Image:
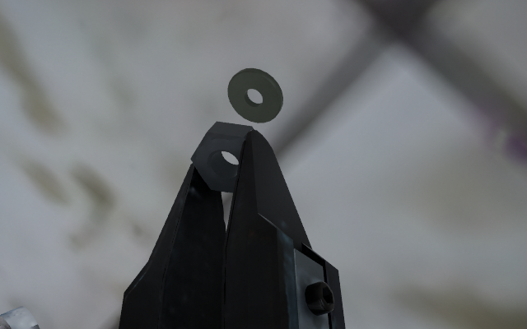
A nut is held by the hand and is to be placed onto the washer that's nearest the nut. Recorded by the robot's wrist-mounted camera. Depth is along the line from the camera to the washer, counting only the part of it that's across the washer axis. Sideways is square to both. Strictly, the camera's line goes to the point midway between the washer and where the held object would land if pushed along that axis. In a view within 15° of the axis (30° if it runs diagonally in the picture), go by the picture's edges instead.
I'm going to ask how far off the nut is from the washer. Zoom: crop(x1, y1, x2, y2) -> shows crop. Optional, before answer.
crop(150, 50, 330, 230)
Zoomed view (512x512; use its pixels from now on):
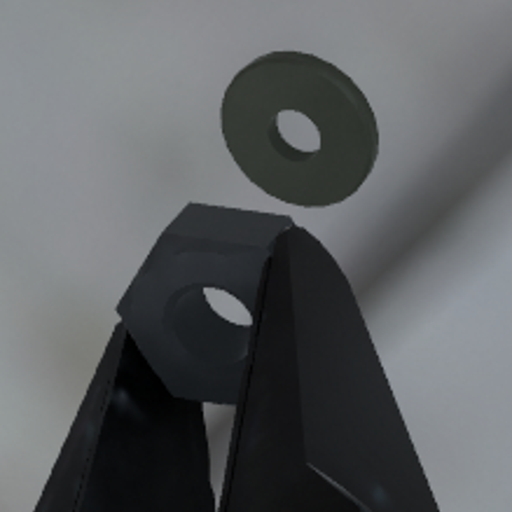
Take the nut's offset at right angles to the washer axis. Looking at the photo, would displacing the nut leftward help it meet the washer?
Yes
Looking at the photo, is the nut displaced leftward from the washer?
No
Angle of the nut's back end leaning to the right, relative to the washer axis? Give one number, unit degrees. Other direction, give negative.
1
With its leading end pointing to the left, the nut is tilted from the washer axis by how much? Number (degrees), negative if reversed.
1
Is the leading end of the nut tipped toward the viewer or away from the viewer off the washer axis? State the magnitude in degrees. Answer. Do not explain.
away, 10°
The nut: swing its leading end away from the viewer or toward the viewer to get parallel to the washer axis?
toward
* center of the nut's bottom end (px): (243, 286)
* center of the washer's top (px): (293, 136)
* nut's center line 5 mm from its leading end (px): (223, 312)
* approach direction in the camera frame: [0.38, -0.55, 0.75]
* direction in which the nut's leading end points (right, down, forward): [0.28, -0.46, 0.85]
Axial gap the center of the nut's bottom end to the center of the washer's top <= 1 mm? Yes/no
no
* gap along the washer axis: 22.0 mm
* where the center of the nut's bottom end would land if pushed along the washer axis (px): (340, 165)
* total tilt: 10°
